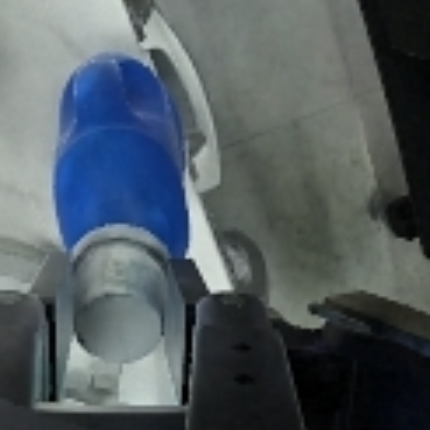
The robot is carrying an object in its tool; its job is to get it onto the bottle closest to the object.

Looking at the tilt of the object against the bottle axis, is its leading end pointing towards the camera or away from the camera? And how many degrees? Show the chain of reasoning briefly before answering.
Leading end at (120, 270)
20 mm back along its center line: (118, 318)
If it were straight, that would be at (120, 313)
The difference has a component of 4.9 px away from the camera
At about 3.92 px/mm, that's 4.9 / 3.92 = 1.3 mm
Its tail end leans asin(1.3 / 20) = 4° that way, so its leading end points towards the camera
Answer: 4° towards
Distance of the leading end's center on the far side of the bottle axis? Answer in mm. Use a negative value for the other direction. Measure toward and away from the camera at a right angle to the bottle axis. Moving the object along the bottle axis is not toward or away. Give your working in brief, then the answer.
Leading end at (120, 270), bottle at (120, 229)
Gap along the axis ≈ 23.4 mm
Pushed straight on, it lands at (120, 230)
Its miss has a component of 0.8 px away from the camera
Scale that way ≈ 3.32 px/mm
Offset = 0.8 / 3.32 = 0.2 mm
Answer: 0.2
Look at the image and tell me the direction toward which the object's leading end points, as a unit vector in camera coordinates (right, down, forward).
[-0.03, -0.35, 0.93]
